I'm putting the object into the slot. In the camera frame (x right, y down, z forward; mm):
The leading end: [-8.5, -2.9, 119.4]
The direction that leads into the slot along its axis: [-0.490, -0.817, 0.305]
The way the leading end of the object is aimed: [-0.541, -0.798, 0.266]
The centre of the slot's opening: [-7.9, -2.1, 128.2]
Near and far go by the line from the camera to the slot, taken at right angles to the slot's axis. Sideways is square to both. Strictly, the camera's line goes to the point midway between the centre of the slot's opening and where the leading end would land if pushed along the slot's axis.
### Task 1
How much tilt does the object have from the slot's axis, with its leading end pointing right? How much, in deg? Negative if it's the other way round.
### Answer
-3

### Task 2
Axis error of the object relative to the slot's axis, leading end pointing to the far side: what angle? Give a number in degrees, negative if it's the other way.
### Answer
-2

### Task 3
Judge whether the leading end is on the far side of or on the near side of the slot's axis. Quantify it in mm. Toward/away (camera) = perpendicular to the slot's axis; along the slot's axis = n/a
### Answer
near side, 8.7 mm

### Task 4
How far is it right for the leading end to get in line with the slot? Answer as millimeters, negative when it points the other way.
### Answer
0.5
